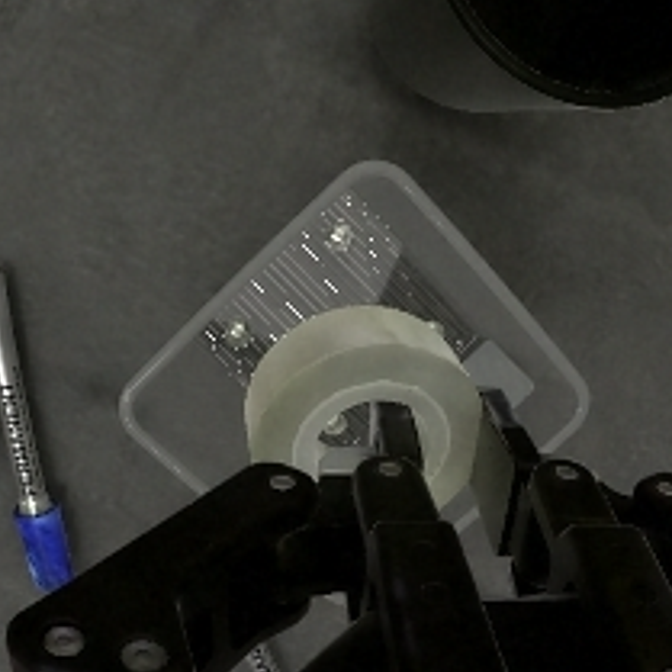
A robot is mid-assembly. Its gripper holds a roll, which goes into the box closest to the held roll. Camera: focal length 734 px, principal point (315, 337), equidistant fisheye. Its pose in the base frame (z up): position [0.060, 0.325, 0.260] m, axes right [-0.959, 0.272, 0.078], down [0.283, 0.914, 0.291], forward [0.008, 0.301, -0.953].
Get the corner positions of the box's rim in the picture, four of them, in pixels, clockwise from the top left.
(118, 411), (376, 159), (590, 405), (354, 607)
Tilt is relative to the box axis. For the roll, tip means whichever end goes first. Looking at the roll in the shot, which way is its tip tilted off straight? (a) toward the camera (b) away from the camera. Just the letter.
a
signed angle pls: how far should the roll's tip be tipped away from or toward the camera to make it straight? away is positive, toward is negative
+11°
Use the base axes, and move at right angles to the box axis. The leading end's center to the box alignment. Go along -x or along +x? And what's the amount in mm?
1.4 mm -x
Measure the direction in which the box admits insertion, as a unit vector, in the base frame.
[0.00, 0.00, -1.00]
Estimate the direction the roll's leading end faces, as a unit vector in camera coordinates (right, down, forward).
[-0.14, -0.45, 0.88]
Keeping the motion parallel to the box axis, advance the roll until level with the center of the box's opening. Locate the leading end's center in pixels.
(350, 376)
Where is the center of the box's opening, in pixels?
(365, 410)
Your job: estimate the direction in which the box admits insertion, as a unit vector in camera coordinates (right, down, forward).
[-0.08, -0.29, 0.95]
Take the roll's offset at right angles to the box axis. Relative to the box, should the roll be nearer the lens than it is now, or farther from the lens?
Farther
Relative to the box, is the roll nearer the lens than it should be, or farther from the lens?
Nearer
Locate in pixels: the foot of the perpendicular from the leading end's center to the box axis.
(376, 441)
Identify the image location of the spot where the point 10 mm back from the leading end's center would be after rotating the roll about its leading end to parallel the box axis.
(366, 420)
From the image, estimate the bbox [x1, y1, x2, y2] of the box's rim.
[118, 159, 590, 607]
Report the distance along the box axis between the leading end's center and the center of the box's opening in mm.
19.7 mm
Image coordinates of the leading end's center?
(360, 403)
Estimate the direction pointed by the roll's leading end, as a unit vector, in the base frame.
[0.02, -0.18, -0.98]
